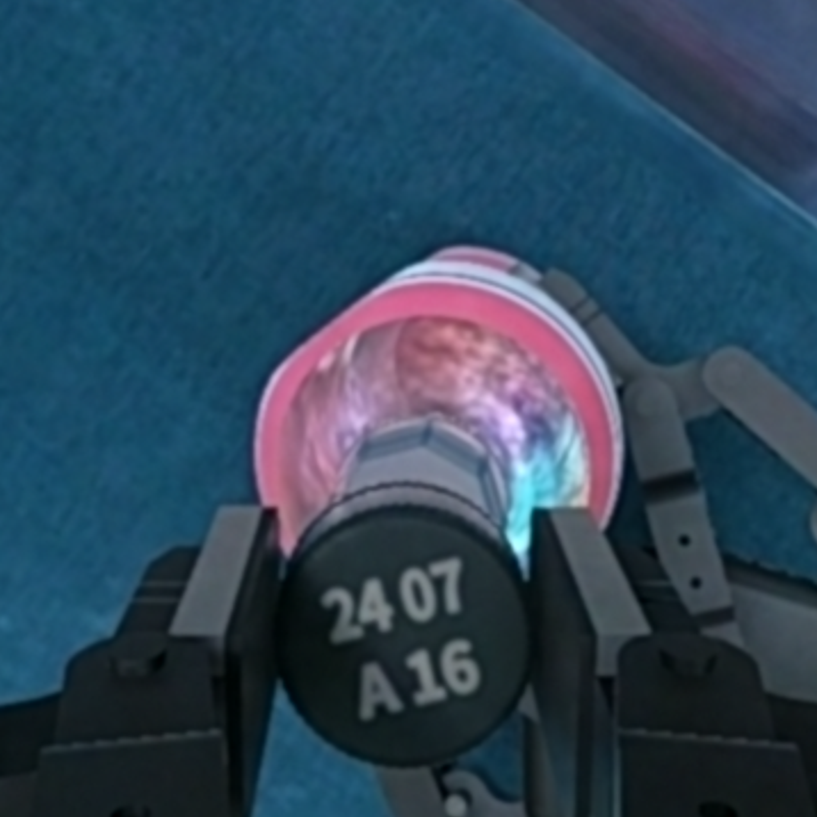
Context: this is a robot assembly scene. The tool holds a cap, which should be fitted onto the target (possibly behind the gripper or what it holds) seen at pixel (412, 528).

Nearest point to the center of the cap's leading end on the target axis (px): (403, 558)

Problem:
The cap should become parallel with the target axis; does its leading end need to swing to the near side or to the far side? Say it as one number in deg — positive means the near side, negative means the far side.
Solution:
6

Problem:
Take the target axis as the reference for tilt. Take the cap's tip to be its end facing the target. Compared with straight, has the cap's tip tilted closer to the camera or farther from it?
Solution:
Farther from the camera.

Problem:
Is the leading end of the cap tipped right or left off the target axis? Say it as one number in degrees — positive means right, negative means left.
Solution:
-4

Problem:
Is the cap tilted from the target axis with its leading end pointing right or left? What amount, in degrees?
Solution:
Left, 4°

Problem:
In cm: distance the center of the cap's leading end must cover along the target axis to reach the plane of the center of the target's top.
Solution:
Unclear when looking along the axis: probably 0.70 to 2.50 cm. A side view would help.
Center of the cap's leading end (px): (403, 601)
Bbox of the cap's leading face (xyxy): [280, 478, 526, 725]
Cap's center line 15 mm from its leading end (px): (405, 631)
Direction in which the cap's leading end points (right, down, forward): [-0.02, 0.01, 1.00]

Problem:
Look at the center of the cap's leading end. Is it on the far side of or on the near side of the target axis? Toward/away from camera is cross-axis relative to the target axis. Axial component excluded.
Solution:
Far side
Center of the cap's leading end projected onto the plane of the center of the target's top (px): (412, 567)
